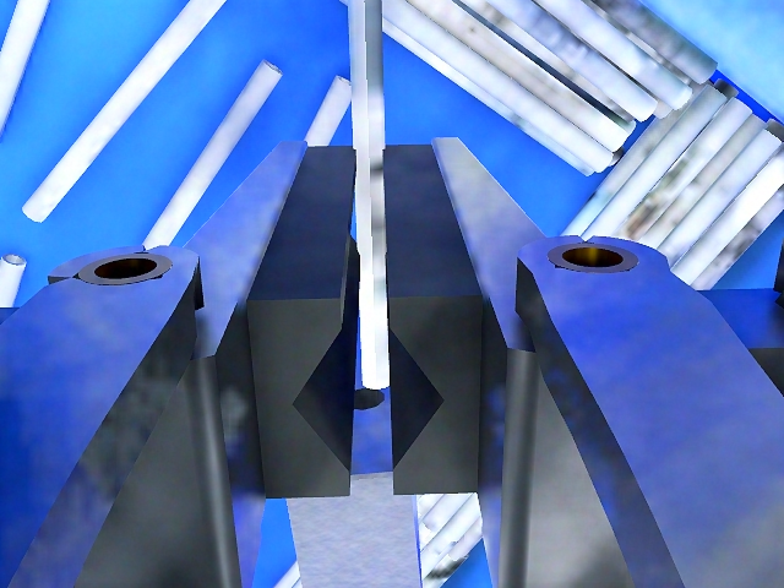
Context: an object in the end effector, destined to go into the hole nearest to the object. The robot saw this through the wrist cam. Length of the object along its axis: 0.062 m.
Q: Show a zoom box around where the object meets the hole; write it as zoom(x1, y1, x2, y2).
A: zoom(220, 240, 450, 470)
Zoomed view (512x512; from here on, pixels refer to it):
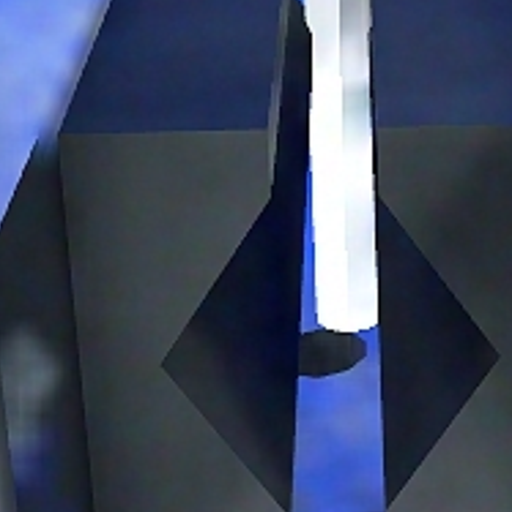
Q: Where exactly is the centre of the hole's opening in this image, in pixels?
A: [320, 352]
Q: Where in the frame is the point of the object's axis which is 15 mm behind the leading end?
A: [342, 133]
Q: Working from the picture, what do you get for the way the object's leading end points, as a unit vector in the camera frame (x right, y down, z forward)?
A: [0.02, 0.93, 0.37]
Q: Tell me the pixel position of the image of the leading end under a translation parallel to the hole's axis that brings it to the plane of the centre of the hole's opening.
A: [353, 351]
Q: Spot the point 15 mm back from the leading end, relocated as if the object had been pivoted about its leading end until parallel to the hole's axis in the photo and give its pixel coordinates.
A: [328, 137]
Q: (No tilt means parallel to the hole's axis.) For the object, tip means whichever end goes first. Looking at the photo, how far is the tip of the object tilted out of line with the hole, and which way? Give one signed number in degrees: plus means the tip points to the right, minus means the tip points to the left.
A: -4°
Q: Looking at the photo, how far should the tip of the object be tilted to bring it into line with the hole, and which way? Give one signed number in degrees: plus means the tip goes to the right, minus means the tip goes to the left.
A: 4°
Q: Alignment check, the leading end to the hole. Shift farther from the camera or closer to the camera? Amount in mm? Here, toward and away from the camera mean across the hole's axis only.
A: 0.5 mm farther
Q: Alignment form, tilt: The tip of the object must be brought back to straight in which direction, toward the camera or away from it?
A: The tip must be brought back 2° away from the camera.
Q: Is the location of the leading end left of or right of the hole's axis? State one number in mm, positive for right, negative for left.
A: 2.5
